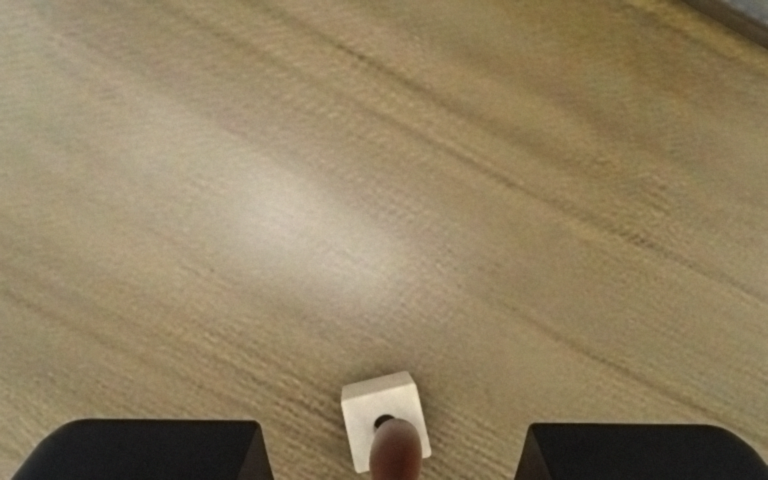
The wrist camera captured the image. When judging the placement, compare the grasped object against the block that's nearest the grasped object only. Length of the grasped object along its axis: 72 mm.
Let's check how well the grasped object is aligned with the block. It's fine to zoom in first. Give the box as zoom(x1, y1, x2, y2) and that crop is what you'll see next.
zoom(280, 290, 470, 480)
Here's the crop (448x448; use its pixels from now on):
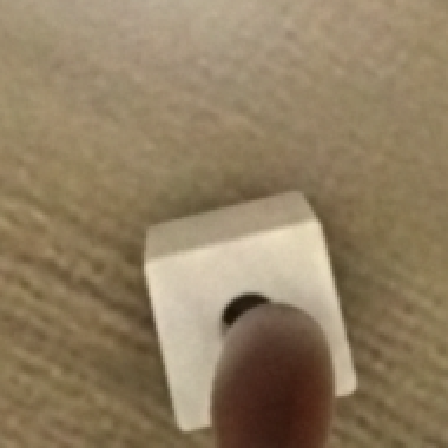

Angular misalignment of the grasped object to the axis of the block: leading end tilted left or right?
right

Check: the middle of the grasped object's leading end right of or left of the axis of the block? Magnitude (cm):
right, 0.28 cm

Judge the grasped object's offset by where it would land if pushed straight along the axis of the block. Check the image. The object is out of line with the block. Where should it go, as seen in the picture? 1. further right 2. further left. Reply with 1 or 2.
2

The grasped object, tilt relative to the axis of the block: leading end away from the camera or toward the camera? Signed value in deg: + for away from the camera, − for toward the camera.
-2

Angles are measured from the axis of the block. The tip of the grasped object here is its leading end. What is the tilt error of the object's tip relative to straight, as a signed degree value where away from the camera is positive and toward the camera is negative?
-2°

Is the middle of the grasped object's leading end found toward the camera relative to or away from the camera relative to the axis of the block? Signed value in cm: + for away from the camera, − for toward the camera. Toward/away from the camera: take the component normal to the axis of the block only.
0.44

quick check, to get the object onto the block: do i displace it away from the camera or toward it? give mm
toward the camera, 4.4 mm
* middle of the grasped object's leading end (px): (276, 354)
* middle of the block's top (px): (251, 327)
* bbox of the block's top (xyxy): [142, 218, 359, 438]
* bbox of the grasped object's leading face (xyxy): [222, 300, 330, 409]
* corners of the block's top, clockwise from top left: (142, 260), (320, 218), (359, 393), (180, 438)
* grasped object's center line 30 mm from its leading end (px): (276, 433)
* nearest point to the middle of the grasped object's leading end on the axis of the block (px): (252, 332)
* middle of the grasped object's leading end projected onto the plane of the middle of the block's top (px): (274, 349)
